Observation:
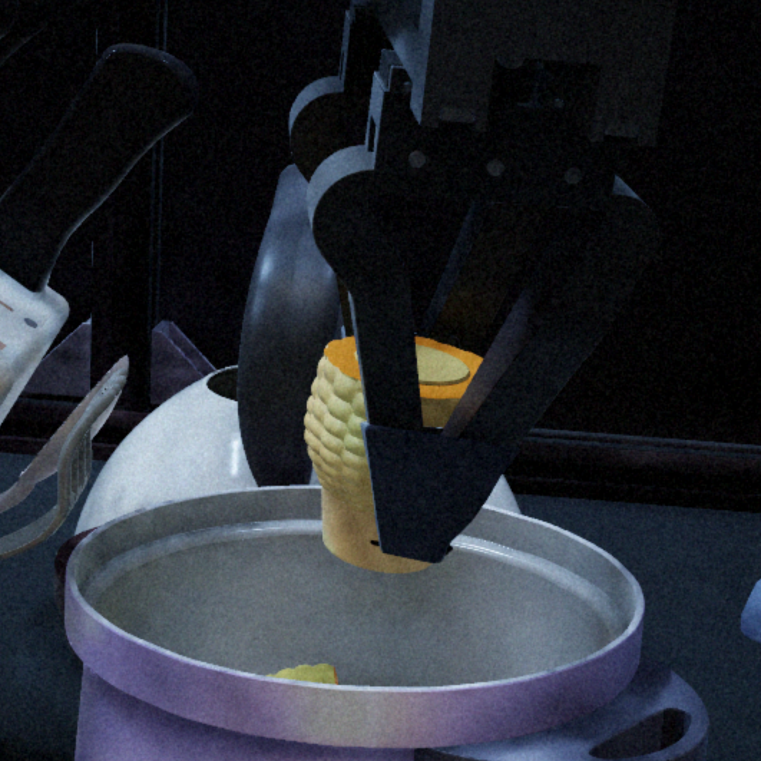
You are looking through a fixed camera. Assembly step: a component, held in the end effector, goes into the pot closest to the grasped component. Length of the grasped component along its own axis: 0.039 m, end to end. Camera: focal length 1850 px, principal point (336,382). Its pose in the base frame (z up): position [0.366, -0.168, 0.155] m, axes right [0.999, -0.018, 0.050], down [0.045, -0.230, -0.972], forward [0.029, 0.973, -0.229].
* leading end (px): (379,548)
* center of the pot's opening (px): (355,577)
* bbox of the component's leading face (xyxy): [321, 522, 437, 575]
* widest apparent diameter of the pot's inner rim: 560 px
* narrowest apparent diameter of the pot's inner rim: 188 px
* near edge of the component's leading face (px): (377,573)
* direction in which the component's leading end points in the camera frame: [-0.16, 0.93, 0.34]
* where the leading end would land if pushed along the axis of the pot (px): (376,585)
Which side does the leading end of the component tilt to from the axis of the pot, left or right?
left
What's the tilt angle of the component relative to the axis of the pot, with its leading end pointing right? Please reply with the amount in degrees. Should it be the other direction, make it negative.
-6
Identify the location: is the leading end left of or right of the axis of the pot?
right
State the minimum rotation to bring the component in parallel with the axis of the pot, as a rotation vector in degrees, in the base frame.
[-7, -6, 0]
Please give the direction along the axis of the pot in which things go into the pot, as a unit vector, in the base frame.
[0.00, 0.00, -1.00]
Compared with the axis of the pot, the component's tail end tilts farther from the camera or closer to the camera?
closer
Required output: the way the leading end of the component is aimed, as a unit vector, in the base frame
[-0.11, 0.12, -0.99]
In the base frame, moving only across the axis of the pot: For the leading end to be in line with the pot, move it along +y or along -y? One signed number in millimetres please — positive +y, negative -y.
4
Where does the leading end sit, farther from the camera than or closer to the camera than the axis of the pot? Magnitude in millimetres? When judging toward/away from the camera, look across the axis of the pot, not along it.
4 mm closer
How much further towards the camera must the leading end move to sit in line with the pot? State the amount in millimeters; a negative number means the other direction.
-4
